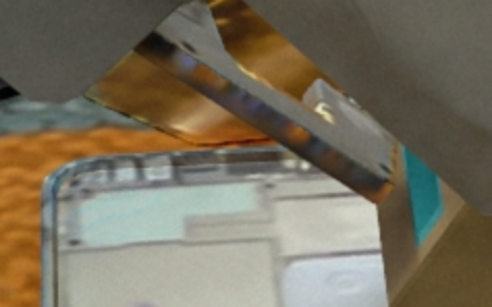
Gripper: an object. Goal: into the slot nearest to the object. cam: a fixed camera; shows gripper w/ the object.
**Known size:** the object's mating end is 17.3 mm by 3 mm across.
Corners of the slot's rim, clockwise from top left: x=425, y=108, x=440, y=205, x=416, y=236, x=403, y=139
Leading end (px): x=394, y=173
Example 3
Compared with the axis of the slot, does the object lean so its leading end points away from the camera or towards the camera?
Towards
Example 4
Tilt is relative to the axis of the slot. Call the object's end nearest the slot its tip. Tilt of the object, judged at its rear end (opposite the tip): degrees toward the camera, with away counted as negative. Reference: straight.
-3°
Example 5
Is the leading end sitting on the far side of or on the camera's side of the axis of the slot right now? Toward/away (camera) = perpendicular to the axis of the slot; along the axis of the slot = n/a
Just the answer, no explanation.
Camera's side
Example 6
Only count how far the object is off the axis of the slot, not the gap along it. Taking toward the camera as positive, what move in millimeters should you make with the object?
-2.6 mm
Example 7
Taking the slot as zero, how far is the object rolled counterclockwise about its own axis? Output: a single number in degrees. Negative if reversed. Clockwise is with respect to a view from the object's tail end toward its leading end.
7
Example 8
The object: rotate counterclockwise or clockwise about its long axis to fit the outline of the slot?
Clockwise
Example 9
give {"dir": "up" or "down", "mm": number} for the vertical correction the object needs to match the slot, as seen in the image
{"dir": "up", "mm": 1.4}
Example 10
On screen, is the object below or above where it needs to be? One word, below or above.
below
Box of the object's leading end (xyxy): [382, 138, 406, 210]
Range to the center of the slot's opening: 31.3 cm
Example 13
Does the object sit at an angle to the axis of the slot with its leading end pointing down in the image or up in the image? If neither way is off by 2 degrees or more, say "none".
Down
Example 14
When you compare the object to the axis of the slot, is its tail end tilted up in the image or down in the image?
Up
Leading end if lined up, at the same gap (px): x=393, y=157
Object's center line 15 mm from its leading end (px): x=275, y=95
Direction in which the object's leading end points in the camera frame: [0.79, 0.52, 0.33]
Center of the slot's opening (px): x=421, y=171
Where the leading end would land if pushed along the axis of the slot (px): x=423, y=187
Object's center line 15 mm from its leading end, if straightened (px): x=268, y=111
